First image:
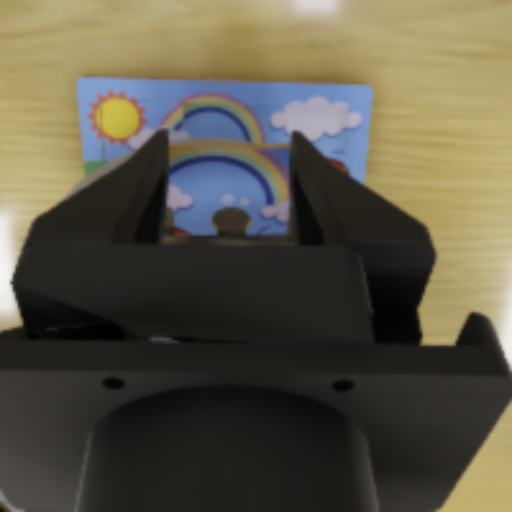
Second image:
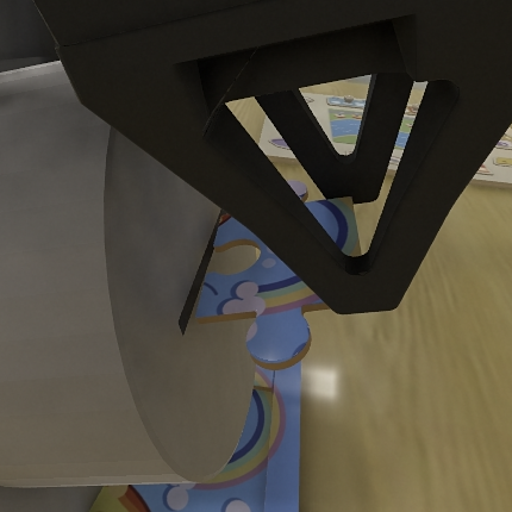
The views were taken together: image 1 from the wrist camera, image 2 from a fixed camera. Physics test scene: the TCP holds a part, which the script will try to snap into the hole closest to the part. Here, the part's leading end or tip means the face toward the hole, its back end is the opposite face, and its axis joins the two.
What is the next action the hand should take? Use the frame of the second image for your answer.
Twist the part 6° clockwise, as seen from its back end. Move the part 5.9 mm toward the top of the picture and 10.6 mm to the far side. Then guide it straight in.

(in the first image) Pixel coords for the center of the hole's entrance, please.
(200, 233)

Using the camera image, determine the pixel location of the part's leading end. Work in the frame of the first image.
(231, 232)

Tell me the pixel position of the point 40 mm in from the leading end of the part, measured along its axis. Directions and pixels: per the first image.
(229, 152)

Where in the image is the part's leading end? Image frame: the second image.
(210, 262)

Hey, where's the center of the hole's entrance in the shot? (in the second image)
(212, 242)

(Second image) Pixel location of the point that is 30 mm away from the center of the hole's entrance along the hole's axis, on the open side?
(308, 230)

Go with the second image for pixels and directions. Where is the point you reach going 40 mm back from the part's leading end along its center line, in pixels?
(351, 242)

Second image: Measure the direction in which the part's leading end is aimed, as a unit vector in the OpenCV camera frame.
[-0.97, 0.17, 0.17]

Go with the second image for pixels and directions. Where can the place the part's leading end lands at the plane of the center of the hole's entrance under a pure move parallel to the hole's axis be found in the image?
(203, 263)

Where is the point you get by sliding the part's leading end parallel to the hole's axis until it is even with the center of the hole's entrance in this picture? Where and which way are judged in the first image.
(231, 236)
